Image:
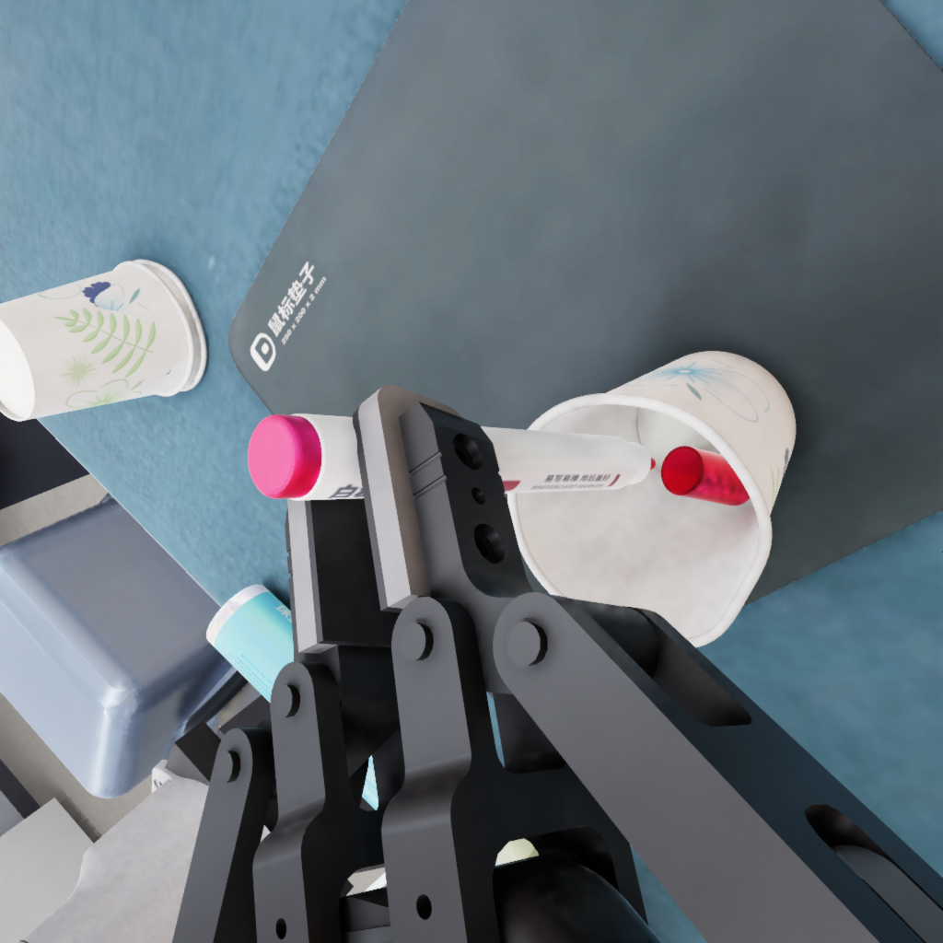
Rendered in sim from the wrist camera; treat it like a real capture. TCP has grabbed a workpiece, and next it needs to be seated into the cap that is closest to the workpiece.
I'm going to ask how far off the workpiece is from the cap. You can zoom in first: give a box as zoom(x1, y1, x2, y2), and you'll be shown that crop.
zoom(580, 410, 740, 570)
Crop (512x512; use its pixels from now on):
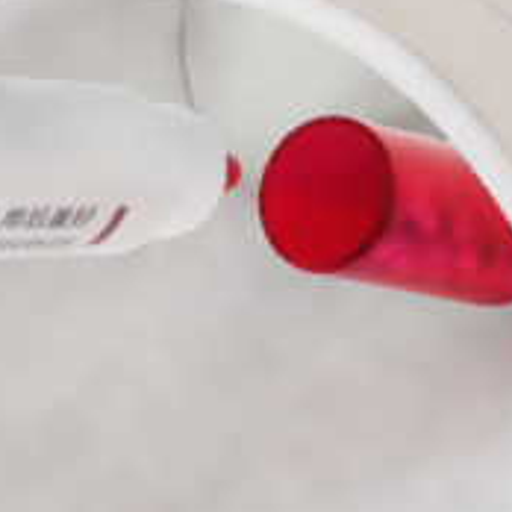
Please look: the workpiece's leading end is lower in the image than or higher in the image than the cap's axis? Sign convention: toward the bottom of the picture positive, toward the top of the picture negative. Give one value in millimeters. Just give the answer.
0.0
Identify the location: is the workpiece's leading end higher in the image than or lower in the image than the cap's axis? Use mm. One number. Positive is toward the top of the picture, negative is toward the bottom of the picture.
0.0
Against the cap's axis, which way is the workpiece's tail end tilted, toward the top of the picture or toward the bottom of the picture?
down
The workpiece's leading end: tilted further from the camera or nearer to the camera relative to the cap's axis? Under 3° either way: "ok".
further
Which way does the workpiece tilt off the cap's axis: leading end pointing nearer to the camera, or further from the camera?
further
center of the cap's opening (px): [323, 193]
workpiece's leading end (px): [227, 171]
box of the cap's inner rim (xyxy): [265, 125, 384, 262]
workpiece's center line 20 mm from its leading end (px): [127, 169]
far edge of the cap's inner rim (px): [267, 181]
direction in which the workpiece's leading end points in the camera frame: [0.62, 0.00, 0.78]
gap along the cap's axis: 15.1 mm
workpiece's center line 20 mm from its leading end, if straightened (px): [87, 140]
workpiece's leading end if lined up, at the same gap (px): [228, 172]
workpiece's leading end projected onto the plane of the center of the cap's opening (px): [322, 193]
